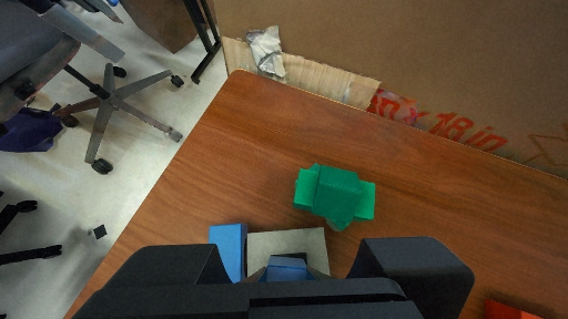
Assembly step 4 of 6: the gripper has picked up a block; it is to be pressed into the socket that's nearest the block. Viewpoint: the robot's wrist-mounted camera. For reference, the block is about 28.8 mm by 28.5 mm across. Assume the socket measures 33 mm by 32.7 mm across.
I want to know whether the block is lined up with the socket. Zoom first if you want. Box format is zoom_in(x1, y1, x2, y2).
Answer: zoom_in(230, 199, 350, 319)
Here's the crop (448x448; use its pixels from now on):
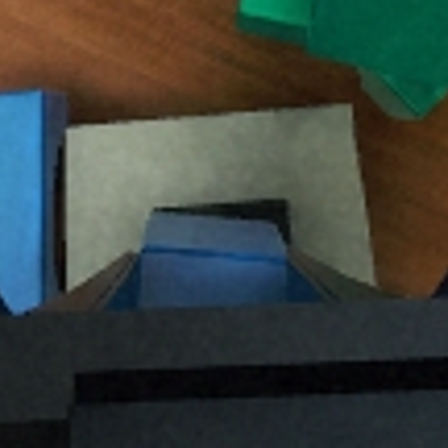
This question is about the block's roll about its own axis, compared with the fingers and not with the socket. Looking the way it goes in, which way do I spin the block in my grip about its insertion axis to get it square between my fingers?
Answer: Counterclockwise
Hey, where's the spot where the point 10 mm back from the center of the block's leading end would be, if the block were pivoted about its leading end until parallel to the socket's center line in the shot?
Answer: x=207, y=298
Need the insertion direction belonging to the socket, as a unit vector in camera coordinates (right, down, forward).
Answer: [0.02, 0.35, 0.94]
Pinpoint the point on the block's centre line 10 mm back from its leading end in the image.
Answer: x=208, y=303
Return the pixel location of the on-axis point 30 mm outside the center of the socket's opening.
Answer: x=227, y=321
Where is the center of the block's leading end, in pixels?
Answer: x=207, y=287
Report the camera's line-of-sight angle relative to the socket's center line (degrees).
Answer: 11 degrees
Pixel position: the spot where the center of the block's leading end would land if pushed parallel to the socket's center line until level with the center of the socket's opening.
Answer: x=208, y=284
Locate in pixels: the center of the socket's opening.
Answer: x=225, y=284
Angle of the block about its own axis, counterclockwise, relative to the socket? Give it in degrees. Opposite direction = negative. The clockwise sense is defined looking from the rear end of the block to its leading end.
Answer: -9
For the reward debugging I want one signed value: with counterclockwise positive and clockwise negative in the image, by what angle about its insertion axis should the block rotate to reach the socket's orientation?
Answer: 9°
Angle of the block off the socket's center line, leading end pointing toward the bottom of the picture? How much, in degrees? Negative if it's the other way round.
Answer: -5
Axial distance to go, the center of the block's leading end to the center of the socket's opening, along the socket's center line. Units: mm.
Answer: Can't tell exactly from nearly end-on: about 0 to 16 mm. A look from the side would help.
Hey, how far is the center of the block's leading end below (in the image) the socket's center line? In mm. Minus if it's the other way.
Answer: 0
